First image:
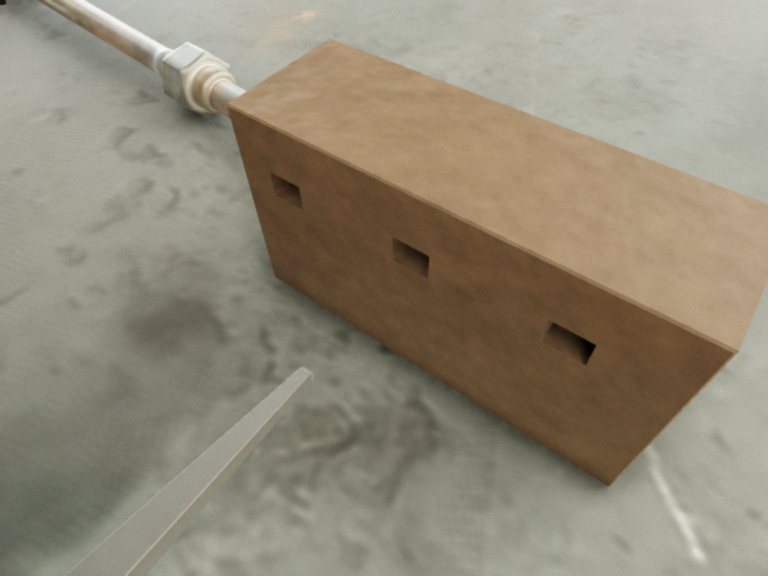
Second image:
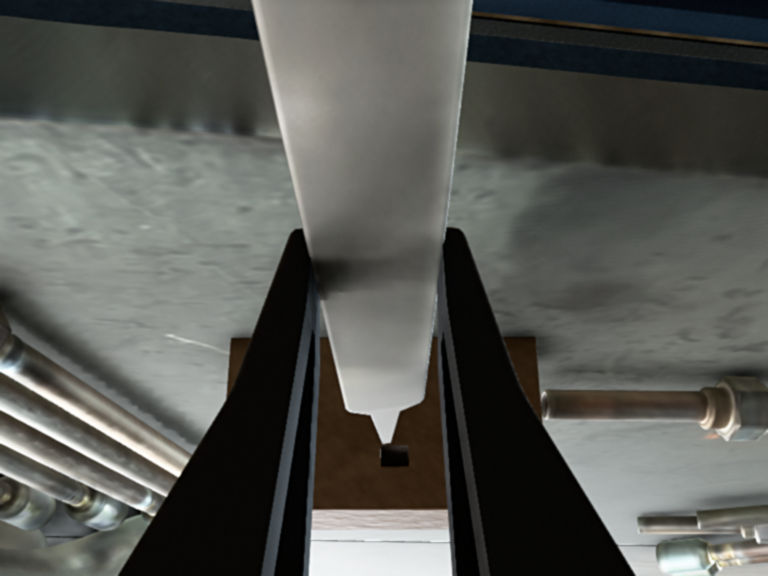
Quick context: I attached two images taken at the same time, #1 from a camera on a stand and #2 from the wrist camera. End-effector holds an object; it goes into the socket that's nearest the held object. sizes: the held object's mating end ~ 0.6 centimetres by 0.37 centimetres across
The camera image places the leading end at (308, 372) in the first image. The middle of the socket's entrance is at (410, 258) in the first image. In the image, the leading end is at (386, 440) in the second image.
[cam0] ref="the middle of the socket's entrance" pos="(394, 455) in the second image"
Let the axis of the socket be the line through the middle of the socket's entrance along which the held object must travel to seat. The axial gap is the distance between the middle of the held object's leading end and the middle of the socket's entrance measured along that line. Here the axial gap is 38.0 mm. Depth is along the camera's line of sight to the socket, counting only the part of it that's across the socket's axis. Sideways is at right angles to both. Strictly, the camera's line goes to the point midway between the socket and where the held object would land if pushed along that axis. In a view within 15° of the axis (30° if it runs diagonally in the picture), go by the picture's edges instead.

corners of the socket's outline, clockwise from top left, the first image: (392, 236), (429, 256), (427, 278), (392, 259)
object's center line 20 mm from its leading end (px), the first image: (229, 452)
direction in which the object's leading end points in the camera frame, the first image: [0.59, -0.59, 0.56]
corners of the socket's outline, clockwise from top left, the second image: (380, 445), (408, 445), (409, 466), (380, 466)
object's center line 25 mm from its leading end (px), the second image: (385, 424)
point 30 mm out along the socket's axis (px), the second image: (395, 432)
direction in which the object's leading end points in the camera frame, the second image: [0.01, 0.35, 0.94]
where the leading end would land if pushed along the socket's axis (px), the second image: (385, 468)
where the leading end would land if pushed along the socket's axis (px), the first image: (422, 250)

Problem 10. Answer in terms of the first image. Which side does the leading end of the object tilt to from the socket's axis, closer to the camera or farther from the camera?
farther

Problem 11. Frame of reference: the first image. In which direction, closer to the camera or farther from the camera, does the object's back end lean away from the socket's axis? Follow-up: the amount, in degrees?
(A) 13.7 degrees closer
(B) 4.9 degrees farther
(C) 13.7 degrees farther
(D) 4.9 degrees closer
D

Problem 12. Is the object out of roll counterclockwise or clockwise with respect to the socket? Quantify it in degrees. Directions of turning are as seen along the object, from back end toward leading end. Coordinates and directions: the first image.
7.3 degrees counterclockwise

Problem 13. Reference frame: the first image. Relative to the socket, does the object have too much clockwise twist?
No.

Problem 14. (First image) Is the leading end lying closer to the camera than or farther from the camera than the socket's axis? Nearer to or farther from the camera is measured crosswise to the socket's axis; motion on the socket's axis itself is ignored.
closer

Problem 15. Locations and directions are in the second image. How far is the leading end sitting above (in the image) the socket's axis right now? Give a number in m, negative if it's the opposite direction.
-0.0048

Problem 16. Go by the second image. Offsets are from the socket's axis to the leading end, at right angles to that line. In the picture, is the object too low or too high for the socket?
It's too low in the picture.
